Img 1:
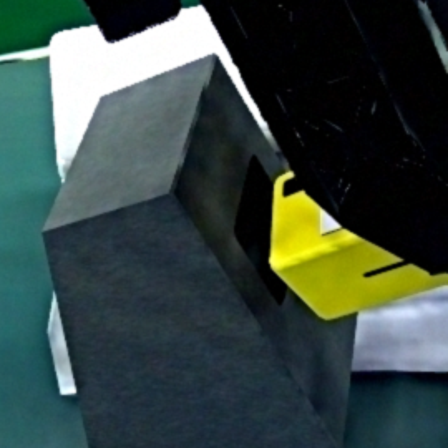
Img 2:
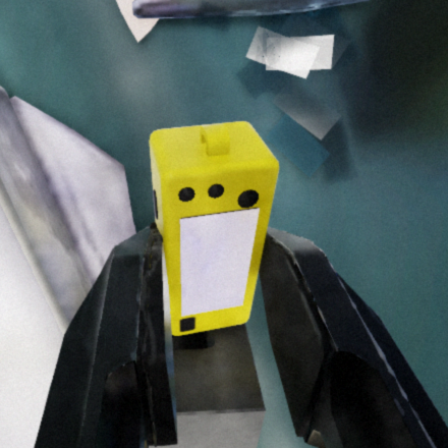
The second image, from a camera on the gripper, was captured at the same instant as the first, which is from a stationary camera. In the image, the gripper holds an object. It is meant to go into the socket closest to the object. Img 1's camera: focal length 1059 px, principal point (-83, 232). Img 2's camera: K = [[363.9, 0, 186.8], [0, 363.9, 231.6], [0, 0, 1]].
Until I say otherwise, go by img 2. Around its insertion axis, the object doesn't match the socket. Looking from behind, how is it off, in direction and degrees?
Counter-clockwise by 9°

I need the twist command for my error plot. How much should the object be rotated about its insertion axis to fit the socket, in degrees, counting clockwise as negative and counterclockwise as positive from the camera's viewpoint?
-9°

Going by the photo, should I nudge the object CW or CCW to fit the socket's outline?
Nudge it 9° CW.

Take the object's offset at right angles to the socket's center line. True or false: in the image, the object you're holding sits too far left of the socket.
False

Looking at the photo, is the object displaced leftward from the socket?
No

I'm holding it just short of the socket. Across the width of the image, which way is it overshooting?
To the right.

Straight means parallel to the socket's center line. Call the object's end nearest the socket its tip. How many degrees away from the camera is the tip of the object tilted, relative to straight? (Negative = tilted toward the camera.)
7°
